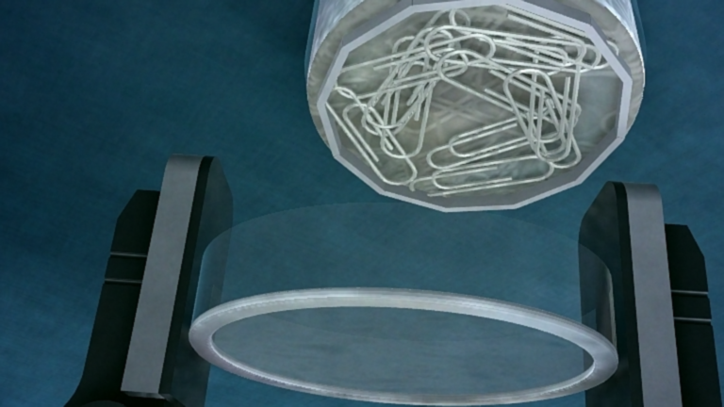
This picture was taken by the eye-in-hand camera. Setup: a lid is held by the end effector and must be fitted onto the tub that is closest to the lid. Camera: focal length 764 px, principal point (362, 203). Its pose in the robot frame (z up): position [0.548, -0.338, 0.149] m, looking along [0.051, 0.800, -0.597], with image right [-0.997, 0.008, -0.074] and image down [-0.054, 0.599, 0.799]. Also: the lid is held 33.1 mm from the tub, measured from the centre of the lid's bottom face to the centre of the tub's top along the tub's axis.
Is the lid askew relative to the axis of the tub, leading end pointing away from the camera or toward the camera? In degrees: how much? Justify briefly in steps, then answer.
Leading end at (403, 287)
10 mm back along its center line: (399, 351)
If it were straight, that would be at (400, 347)
The difference has a component of 6.2 px away from the camera
At about 3.07 px/mm, that's 6.2 / 3.07 = 2.0 mm
Its back end leans asin(2.0 / 10) = 12° that way, so its leading end points toward the camera
Final answer: toward, 12 deg
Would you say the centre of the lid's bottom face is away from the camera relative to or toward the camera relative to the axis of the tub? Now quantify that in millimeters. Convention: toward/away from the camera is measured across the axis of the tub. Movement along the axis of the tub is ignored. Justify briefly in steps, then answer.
Leading end at (403, 287), tub at (471, 122)
Gap along the axis ≈ 33.1 mm
Pushed straight on, it lands at (410, 128)
Its miss has a component of 6.4 px away from the camera
Scale that way ≈ 3.84 px/mm
Offset = 6.4 / 3.84 = 1.7 mm
Final answer: away, 1.7 mm
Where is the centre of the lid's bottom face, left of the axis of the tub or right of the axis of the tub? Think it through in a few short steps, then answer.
Leading end at (403, 287), tub at (471, 122)
Gap along the axis ≈ 33.1 mm
Pushed straight on, it lands at (410, 128)
Its miss has a component of 60.1 px left
Scale that way ≈ 5.66 px/mm
Offset = 60.1 / 5.66 = 10.6 mm
Final answer: left
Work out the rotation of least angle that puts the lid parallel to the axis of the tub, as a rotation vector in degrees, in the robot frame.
[12, 0, 0]
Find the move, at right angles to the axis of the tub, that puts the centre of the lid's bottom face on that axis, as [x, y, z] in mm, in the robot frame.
[-10.5, -2.3, 0.0]
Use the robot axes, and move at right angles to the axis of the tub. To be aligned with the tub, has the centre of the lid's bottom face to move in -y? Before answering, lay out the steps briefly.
Move right ≈ 10.6 mm, along [-1.00, -0.06, 0.00]
Move away from the camera ≈ -1.7 mm, along [-0.06, 1.00, 0.00]
y: 10.6 × -0.06 + -1.7 × 1.0 = -2.3 mm
Final answer: yes
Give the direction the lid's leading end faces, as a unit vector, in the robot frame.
[0.00, -0.20, -0.98]
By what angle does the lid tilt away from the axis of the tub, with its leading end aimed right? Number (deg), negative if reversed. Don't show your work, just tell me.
1
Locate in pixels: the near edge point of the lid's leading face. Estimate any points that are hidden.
(393, 202)
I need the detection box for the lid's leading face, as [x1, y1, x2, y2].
[202, 202, 611, 340]
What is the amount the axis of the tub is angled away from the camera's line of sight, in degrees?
47 deg
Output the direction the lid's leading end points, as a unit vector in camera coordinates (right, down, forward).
[0.07, -0.90, 0.42]
